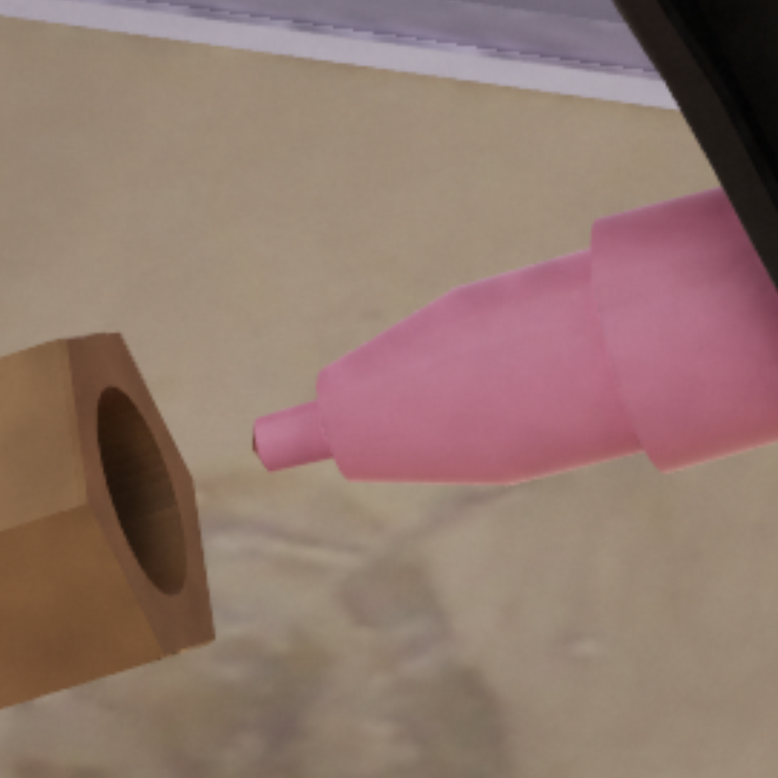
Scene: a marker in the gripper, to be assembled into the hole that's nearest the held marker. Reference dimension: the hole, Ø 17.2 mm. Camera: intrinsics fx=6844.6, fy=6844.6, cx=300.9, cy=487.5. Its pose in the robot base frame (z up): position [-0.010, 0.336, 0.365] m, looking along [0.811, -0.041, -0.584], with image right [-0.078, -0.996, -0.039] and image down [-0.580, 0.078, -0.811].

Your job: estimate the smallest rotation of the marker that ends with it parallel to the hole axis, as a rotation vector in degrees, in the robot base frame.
[-3, 0, 0]
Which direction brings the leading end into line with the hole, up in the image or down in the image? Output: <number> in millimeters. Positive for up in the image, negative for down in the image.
-1
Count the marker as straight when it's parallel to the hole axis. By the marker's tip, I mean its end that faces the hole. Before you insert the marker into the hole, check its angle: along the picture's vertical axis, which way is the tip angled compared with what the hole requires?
Up
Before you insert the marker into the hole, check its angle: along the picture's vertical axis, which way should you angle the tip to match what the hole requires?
Down
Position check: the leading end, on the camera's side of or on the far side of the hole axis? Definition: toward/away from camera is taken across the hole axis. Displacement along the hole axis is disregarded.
Camera's side
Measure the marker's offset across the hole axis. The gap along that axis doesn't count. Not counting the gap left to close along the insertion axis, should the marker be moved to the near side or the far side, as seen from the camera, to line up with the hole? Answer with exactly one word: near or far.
far
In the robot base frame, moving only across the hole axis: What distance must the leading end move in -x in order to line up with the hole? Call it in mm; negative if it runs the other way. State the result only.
-3
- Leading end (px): [252, 448]
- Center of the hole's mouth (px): [141, 491]
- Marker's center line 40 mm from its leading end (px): [745, 315]
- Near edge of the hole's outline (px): [111, 500]
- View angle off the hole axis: 73°
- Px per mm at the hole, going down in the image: 12.8
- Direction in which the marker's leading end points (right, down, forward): [-0.94, 0.25, 0.24]
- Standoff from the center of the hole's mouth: 11 mm
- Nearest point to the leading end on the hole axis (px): [269, 450]
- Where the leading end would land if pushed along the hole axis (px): [124, 489]
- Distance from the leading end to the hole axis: 5 mm
